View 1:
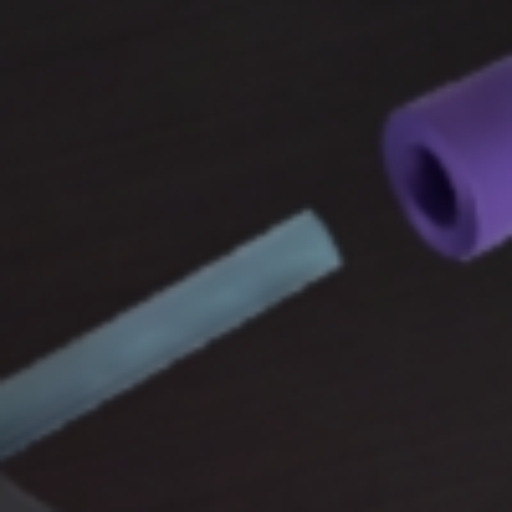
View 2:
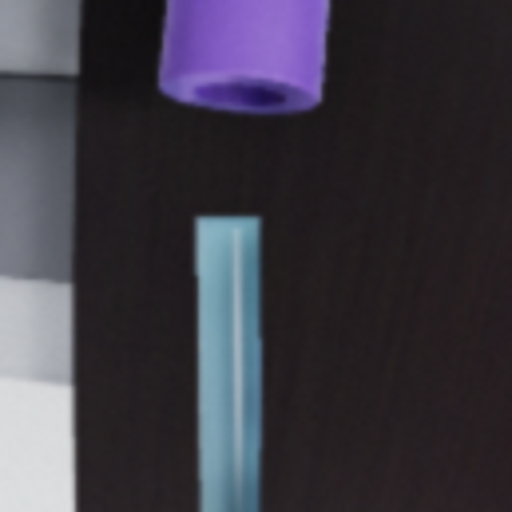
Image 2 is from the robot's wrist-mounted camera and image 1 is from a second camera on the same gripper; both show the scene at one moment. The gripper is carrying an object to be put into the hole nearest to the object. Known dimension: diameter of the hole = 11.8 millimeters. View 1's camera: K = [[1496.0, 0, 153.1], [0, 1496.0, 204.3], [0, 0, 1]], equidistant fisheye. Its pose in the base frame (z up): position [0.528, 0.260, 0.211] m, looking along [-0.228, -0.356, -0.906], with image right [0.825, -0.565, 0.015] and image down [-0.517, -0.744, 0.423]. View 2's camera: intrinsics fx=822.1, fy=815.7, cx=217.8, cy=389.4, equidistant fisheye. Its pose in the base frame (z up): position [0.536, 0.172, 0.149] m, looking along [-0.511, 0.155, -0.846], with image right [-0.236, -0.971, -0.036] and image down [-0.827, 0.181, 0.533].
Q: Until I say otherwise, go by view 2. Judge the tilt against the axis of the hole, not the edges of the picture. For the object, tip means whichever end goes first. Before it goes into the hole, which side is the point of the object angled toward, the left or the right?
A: It's angled toward the left.
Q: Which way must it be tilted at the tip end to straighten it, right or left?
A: right
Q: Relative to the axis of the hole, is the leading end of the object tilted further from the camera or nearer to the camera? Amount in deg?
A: Nearer, 4 degrees
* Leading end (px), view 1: (321, 238)
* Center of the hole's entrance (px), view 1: (429, 185)
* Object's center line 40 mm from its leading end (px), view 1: (26, 406)
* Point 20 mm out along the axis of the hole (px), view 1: (293, 254)
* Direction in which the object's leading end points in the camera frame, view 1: [0.86, -0.48, 0.19]
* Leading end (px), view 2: (228, 218)
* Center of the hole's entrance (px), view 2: (239, 95)
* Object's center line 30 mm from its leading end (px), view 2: (230, 451)
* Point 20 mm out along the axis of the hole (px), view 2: (224, 251)
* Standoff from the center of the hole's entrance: 16 mm
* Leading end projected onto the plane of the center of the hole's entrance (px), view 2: (239, 96)
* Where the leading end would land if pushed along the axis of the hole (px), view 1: (427, 185)
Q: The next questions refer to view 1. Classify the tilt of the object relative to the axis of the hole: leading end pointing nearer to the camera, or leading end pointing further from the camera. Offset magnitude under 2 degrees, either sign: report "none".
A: Nearer
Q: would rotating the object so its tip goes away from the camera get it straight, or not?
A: yes
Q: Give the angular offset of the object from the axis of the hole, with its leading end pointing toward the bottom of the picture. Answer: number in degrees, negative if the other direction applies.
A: -3
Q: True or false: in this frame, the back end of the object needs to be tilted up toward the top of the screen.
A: True
